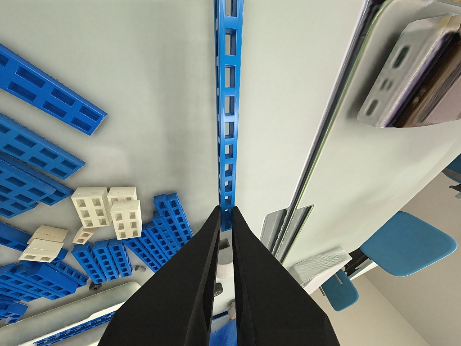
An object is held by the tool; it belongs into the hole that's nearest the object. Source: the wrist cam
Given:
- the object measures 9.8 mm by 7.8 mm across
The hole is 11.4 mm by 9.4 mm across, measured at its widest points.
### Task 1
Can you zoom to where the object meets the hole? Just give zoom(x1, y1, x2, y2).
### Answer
zoom(170, 180, 280, 290)
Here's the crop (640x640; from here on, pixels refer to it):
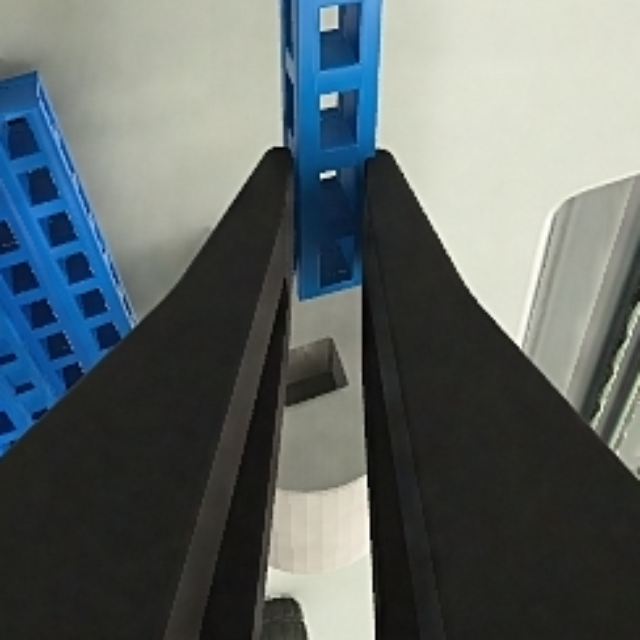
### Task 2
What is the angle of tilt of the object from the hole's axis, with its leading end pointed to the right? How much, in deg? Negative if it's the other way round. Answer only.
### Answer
-0.3
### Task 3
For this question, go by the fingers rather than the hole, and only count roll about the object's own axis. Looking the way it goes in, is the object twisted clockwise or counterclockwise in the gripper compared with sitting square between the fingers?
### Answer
It's twisted counterclockwise in the gripper.
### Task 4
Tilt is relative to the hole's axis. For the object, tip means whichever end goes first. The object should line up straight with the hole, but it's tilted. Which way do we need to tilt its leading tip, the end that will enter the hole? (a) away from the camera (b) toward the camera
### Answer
a
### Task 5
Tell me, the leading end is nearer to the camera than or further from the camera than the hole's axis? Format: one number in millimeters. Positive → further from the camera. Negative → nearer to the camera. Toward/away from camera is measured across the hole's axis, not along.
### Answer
-8
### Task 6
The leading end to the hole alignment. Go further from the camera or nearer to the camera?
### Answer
Further
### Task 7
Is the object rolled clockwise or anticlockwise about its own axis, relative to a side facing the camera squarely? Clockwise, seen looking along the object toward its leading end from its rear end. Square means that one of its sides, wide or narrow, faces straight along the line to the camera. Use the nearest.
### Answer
Anticlockwise
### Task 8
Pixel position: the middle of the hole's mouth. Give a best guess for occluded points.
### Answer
(309, 370)
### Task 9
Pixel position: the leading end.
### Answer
(327, 270)
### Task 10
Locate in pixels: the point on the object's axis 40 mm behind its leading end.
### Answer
(329, 23)
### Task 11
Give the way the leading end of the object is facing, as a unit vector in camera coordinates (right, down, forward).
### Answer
[-0.02, 0.87, 0.49]
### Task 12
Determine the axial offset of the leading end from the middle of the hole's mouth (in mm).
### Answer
41 mm
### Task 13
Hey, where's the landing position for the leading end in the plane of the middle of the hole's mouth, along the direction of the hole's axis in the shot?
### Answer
(326, 415)
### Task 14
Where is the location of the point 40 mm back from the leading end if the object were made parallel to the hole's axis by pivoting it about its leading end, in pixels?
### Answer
(328, 54)
